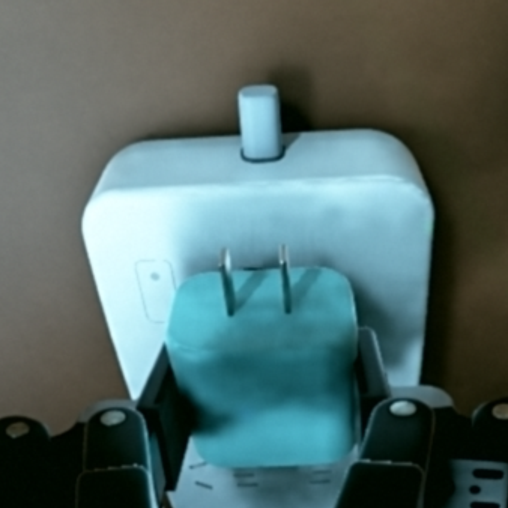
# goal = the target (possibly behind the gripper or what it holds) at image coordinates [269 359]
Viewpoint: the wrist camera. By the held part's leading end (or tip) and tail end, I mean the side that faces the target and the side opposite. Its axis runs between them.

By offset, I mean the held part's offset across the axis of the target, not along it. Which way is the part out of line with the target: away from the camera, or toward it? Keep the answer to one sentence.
It is out of line toward the camera.
